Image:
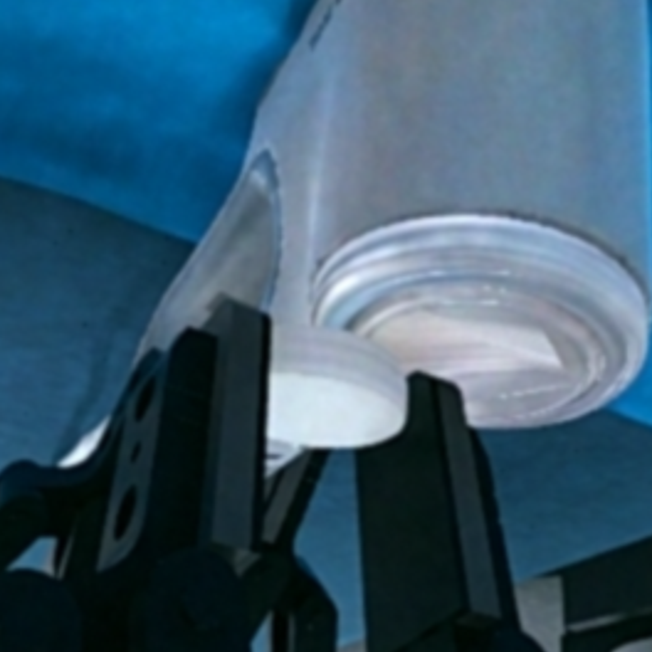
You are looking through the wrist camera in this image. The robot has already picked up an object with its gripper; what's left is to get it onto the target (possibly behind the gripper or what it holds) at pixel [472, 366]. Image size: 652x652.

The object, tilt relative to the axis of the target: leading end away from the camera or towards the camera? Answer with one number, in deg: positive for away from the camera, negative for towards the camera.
-4.4
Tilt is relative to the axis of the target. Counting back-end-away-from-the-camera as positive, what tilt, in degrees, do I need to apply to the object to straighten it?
-4.4 degrees
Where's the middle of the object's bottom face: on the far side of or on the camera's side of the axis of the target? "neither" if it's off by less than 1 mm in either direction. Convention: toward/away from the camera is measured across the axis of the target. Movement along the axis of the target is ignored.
Camera's side
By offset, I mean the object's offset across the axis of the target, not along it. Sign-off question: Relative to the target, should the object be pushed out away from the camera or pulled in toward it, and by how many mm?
Out away from the camera, 2 mm
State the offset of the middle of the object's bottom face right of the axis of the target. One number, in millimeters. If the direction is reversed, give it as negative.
-26
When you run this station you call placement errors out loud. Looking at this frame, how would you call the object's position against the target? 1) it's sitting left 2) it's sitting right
1
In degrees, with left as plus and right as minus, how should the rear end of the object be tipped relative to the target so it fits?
+2.0°
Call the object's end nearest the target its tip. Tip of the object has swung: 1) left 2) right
1
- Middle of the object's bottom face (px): (316,363)
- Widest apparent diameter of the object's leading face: 168 px
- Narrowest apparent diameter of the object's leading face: 70 px
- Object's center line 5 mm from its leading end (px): (312,392)
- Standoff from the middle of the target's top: 4 mm
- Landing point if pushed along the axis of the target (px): (319,342)
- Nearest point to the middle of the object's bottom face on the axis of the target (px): (472,388)
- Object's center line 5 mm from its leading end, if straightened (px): (311,391)
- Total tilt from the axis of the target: 4.8°
